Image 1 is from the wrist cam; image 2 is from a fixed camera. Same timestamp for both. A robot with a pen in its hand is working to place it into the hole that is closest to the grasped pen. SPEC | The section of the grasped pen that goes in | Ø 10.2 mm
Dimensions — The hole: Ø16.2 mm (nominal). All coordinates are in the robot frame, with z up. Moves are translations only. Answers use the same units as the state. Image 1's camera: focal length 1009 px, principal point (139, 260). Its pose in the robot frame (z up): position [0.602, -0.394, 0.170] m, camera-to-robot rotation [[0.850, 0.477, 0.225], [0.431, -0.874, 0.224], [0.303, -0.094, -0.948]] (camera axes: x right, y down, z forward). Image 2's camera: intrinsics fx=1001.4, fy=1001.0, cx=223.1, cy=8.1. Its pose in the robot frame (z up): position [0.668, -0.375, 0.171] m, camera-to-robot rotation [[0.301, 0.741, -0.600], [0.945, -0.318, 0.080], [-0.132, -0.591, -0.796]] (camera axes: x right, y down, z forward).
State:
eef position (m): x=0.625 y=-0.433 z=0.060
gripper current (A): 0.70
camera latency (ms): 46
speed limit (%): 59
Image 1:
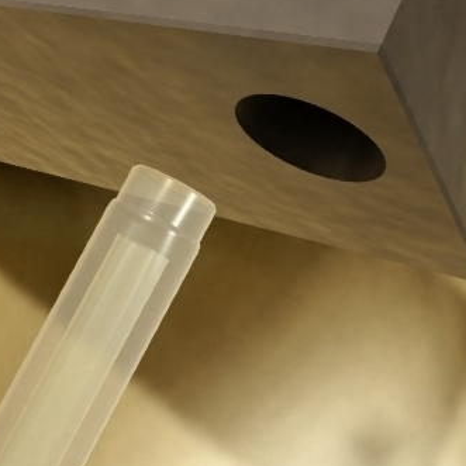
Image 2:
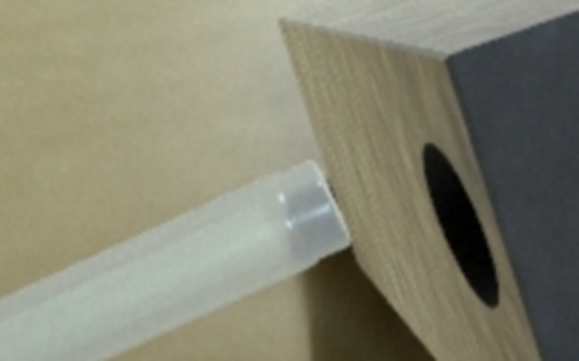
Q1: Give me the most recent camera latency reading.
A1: 46 ms
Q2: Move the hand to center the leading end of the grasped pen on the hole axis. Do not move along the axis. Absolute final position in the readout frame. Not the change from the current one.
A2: x=0.634 y=-0.433 z=0.065
